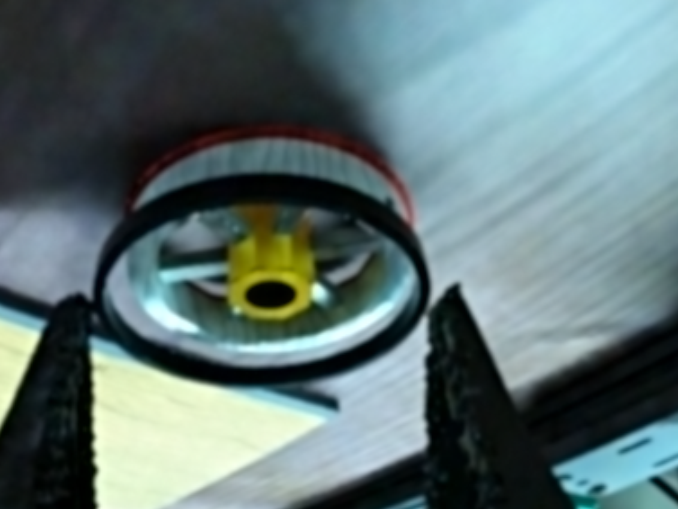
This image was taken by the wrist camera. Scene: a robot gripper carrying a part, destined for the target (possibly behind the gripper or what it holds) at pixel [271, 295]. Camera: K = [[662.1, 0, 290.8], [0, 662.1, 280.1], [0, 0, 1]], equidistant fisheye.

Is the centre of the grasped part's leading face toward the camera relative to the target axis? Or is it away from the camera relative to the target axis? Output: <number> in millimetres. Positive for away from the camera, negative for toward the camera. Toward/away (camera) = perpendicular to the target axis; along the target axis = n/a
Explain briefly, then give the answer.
Leading end at (261,290), target at (271,295)
Gap along the axis ≈ 1.6 mm
Pushed straight on, it lands at (261,284)
Its miss has a component of 11.2 px toward the camera
Scale that way ≈ 2.62 px/mm
Offset = 11.2 / 2.62 = 4.3 mm
Answer: -4.3

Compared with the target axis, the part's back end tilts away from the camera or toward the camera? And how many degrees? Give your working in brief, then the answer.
If it were straight, the part would be seen about 55° from end-on
It's seen about 55° from end-on
Its back end leans 55 - 55 = 0°
Answer: 0°

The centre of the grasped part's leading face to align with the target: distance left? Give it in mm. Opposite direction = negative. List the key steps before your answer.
Leading end at (261,290), target at (271,295)
Gap along the axis ≈ 1.6 mm
Pushed straight on, it lands at (261,284)
Its miss has a component of 9.7 px left
Scale that way ≈ 4.53 px/mm
Offset = 9.7 / 4.53 = 2.1 mm
Answer: -2.1
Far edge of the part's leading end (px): (264,369)
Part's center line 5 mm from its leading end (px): (262,309)
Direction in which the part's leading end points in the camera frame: [-0.05, -0.81, 0.59]
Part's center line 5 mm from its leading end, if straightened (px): (262,309)
